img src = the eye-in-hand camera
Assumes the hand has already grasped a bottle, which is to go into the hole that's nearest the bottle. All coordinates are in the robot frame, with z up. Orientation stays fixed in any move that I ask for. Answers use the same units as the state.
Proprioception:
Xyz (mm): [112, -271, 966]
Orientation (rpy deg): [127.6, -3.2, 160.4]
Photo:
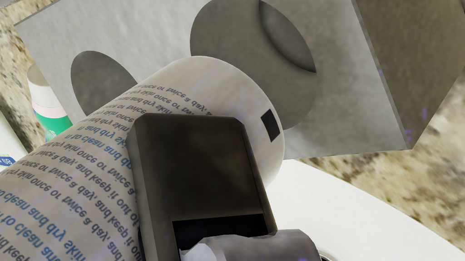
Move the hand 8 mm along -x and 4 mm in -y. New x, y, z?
[104, -275, 966]
